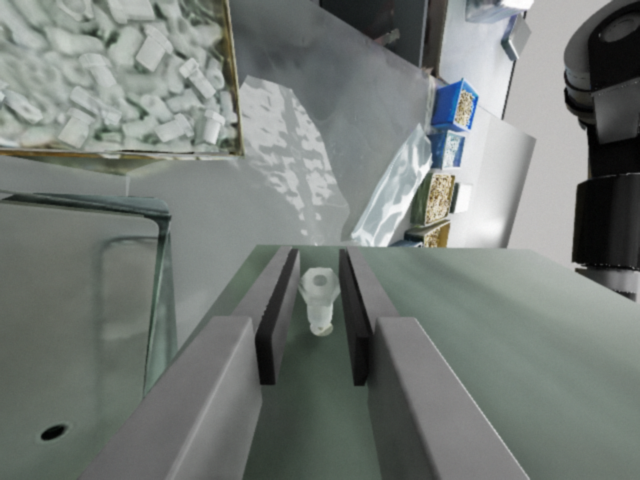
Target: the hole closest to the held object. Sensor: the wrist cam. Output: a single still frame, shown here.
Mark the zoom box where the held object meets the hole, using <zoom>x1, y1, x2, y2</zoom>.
<zoom>250, 260, 400, 410</zoom>
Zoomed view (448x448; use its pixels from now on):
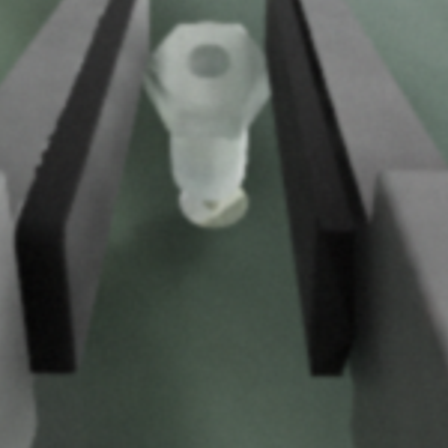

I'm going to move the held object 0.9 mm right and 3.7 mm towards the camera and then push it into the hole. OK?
No. That move goes the wrong way. Tilt the held object's tail end 14° away from the camera, pivoting on its leading end. Shift the held object 0.9 mm right and 3.7 mm away from the camera. Then push it straight in.

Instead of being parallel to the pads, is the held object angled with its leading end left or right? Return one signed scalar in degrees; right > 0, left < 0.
0

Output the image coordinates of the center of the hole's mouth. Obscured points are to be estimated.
(214, 199)

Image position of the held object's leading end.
(208, 169)

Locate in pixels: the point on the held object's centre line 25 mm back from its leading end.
(208, 60)

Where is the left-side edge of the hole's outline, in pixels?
(179, 199)

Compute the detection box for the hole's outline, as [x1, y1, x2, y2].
[179, 173, 248, 227]

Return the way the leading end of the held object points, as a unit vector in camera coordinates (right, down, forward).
[0.00, 0.78, 0.62]

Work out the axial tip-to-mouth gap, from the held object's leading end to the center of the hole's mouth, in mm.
10.2 mm

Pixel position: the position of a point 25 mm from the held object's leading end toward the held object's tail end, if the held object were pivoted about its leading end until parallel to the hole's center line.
(208, 29)

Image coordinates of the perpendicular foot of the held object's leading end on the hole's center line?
(214, 151)
